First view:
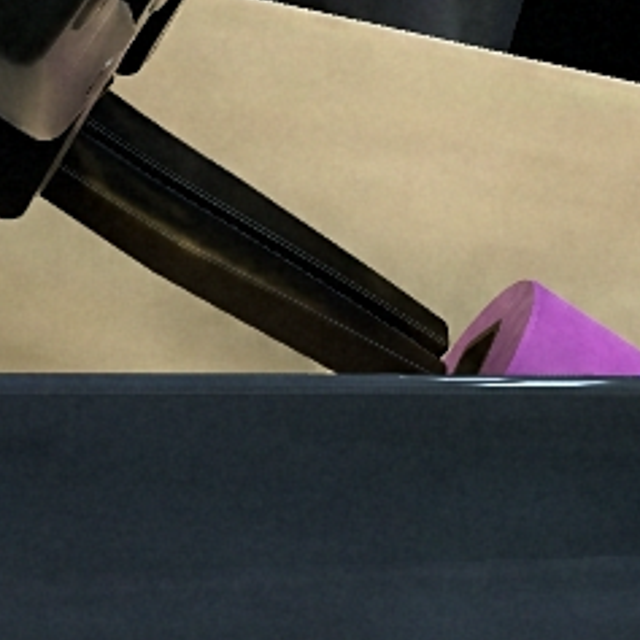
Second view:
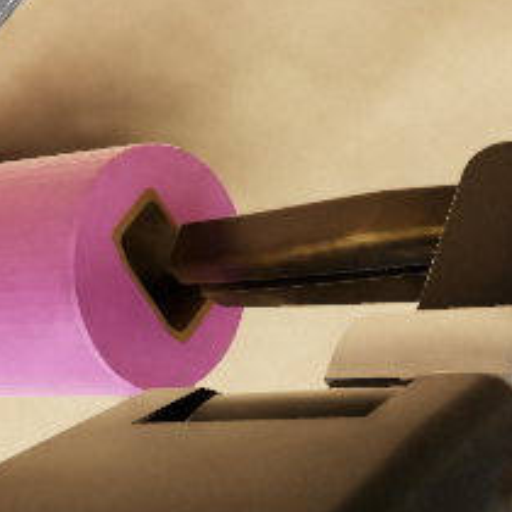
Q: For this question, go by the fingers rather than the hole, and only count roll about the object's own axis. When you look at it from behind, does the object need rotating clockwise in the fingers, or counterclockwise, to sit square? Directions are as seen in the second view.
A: clockwise
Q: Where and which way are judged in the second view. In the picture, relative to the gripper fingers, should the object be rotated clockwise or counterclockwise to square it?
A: It should be rotated clockwise.
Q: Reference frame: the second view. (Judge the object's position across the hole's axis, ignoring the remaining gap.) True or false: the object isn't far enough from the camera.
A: False
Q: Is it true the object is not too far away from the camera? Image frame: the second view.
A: No
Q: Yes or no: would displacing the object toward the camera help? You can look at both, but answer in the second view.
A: Yes
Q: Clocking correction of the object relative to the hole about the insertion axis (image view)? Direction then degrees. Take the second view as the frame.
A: CW 19.2 deg
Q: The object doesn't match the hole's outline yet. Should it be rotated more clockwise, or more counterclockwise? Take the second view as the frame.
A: It should be rotated more clockwise.
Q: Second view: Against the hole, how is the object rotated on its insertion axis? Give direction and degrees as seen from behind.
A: Anticlockwise 19.2°
